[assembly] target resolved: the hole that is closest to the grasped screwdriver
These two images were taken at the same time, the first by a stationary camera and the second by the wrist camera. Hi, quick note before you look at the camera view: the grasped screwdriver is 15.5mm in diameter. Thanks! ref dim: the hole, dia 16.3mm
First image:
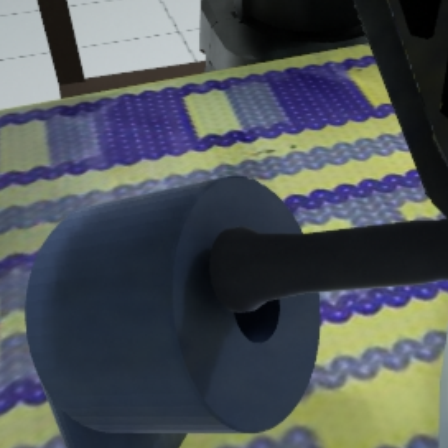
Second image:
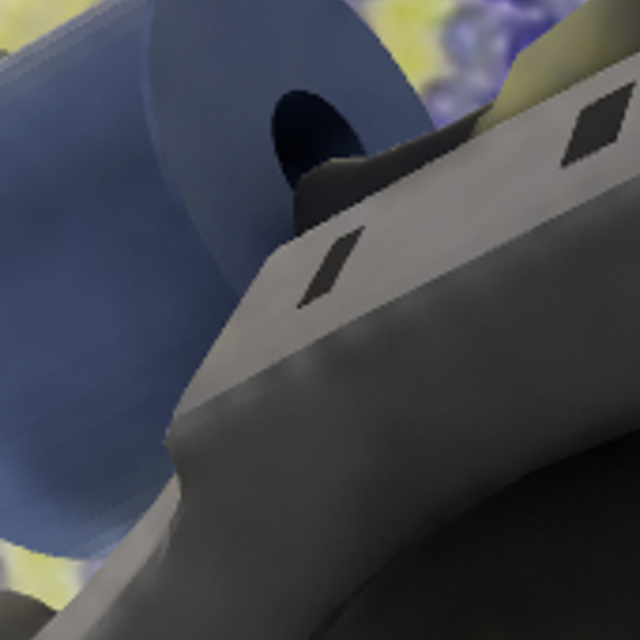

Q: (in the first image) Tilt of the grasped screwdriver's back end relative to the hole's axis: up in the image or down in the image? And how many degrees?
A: down, 2 degrees
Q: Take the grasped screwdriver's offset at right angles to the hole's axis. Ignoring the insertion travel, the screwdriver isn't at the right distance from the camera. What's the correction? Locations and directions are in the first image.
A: Move it farther from the camera.
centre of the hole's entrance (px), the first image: x=257, y=301
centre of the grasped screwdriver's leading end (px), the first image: x=232, y=270
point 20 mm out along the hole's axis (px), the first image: x=345, y=292
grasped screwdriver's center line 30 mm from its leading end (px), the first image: x=381, y=255
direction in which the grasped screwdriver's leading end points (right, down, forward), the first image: [-0.88, 0.09, 0.47]
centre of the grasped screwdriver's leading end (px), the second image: x=340, y=247
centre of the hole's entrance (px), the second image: x=326, y=163
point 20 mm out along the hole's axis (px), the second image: x=489, y=74
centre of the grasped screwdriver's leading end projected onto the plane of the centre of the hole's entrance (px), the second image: x=315, y=260
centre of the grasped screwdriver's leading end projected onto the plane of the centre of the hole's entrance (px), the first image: x=219, y=271
